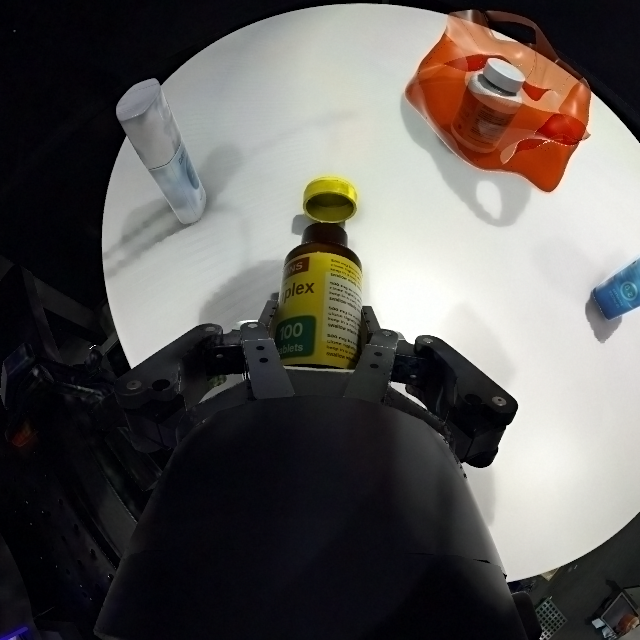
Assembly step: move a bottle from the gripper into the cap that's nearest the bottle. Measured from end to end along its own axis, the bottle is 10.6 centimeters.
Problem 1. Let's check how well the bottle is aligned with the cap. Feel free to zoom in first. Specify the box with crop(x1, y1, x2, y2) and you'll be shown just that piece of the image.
crop(220, 140, 480, 400)
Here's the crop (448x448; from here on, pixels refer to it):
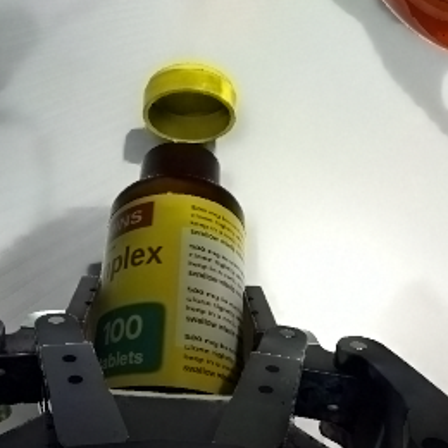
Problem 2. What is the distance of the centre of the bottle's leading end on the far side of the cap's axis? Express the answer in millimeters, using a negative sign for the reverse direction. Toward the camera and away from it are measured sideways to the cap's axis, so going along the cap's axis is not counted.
-4.6
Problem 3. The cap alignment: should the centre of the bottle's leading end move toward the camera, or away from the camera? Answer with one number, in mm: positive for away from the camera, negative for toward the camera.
+4.6
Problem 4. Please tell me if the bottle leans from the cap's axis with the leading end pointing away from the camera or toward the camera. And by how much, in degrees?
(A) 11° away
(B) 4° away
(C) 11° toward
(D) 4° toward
A
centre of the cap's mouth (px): (189,117)
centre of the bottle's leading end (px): (180,169)
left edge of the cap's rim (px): (147,115)
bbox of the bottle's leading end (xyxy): [141, 141, 220, 194]
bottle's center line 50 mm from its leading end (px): (173,278)
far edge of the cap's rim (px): (187,140)
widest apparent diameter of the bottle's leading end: 79 px
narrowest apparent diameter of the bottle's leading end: 52 px
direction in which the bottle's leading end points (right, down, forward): [0.06, -0.89, 0.46]
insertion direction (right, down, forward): [0.06, -0.96, 0.28]
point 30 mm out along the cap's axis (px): (185,177)
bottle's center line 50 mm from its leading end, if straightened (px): (173,289)
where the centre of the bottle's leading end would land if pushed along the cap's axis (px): (184,110)
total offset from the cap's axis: 5.1 mm
